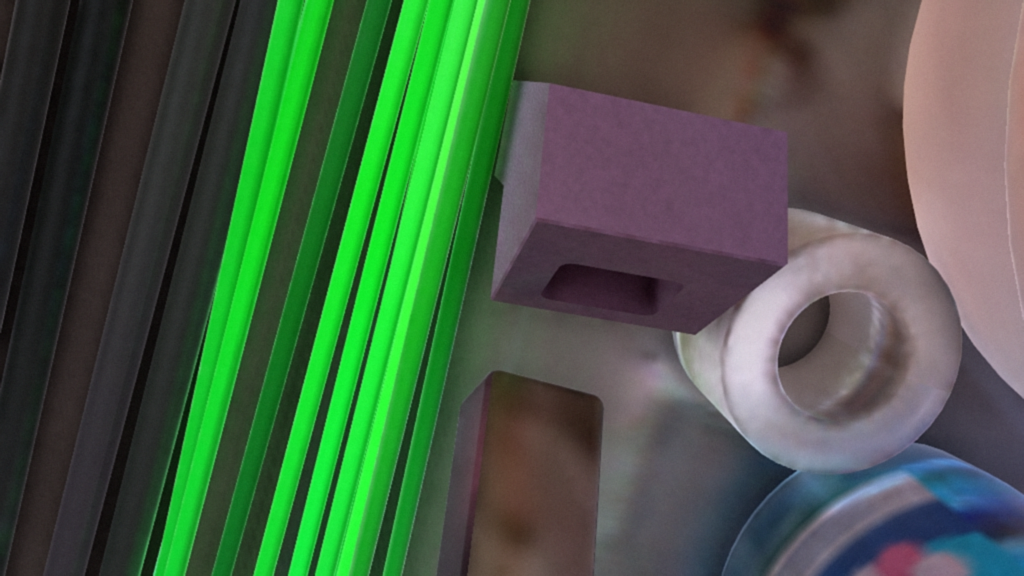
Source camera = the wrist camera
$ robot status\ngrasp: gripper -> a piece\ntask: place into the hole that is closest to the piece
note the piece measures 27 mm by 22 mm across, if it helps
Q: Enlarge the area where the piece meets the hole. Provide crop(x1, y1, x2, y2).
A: crop(240, 96, 720, 576)
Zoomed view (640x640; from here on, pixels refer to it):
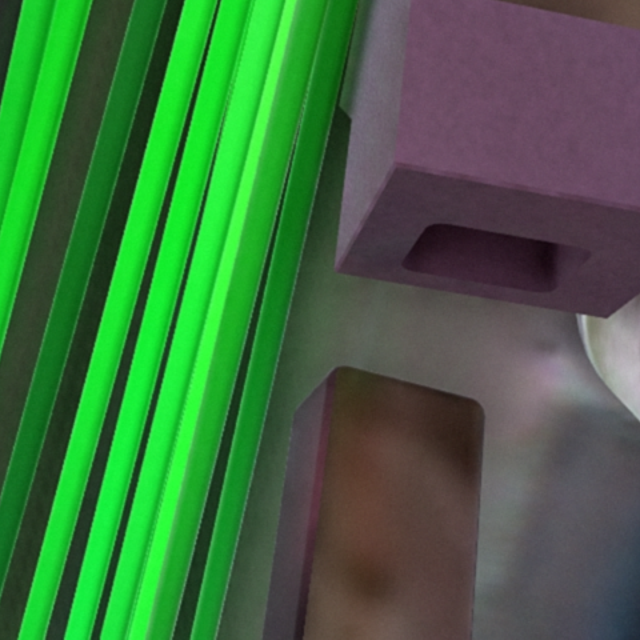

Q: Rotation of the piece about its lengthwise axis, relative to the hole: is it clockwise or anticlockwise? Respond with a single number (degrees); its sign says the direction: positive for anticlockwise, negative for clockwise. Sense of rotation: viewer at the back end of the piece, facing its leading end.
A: -8

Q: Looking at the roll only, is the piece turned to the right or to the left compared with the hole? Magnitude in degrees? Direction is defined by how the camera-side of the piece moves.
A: Right, 8°

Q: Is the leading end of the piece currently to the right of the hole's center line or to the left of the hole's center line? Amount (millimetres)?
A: Left, 15 mm

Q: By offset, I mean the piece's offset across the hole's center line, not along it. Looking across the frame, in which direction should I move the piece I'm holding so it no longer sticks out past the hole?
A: To the right.
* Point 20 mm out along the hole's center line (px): (485, 372)
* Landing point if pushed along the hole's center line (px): (403, 254)

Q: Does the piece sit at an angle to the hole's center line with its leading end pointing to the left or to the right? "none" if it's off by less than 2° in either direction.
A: none
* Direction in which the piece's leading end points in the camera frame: [0.10, -0.86, 0.50]
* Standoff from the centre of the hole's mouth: 26 mm
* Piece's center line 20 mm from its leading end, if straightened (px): (376, 522)

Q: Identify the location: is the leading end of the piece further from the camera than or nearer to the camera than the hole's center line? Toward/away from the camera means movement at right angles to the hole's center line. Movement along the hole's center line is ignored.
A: Further
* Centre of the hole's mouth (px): (493, 260)

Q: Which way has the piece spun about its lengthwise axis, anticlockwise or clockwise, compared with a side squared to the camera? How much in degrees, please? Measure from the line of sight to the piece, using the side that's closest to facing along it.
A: Clockwise, 20°

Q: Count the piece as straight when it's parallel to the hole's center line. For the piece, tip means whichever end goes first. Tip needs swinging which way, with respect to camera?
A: Toward the camera.
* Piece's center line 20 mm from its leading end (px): (377, 517)
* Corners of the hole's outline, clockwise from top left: (430, 220), (597, 250), (549, 294), (397, 268)
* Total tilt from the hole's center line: 9°
